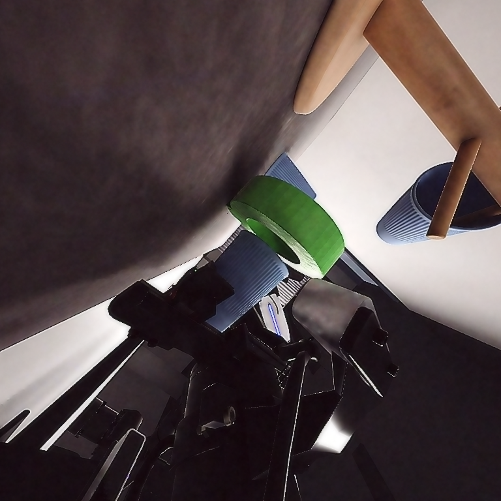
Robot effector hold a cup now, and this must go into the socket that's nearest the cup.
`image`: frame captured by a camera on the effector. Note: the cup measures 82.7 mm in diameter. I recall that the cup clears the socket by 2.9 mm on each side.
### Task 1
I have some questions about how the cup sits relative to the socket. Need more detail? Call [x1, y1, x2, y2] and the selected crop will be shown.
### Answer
[210, 170, 340, 300]
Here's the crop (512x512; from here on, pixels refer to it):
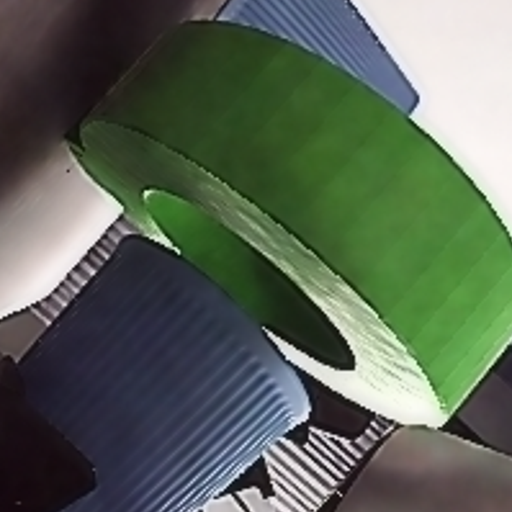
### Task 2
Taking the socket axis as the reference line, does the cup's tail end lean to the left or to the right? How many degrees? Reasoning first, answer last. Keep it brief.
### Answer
Leading end at [210, 329]
50 mm back along its center line: [100, 440]
If it were straight, that would be at [109, 446]
The difference has a component of 10.5 px to the left
At about 3.17 px/mm, that's 10.5 / 3.17 = 3.3 mm
Its tail end leans asin(3.3 / 50) = 4° that way, so its leading end points to the right
So: 4° left
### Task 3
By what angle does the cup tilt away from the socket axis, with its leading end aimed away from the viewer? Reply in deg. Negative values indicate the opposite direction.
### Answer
9
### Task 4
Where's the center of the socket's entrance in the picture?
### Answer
[243, 283]
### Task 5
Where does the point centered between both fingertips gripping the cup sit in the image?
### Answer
[72, 439]
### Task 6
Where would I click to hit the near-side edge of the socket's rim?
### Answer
[266, 257]
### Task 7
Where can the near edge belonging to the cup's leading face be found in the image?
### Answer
[238, 299]
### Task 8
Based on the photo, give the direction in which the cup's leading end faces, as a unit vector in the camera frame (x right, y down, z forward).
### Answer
[0.70, -0.68, 0.21]
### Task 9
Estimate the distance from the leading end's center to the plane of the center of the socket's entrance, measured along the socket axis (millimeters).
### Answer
18.8
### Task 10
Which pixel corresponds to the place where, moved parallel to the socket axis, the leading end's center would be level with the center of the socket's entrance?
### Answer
[247, 286]
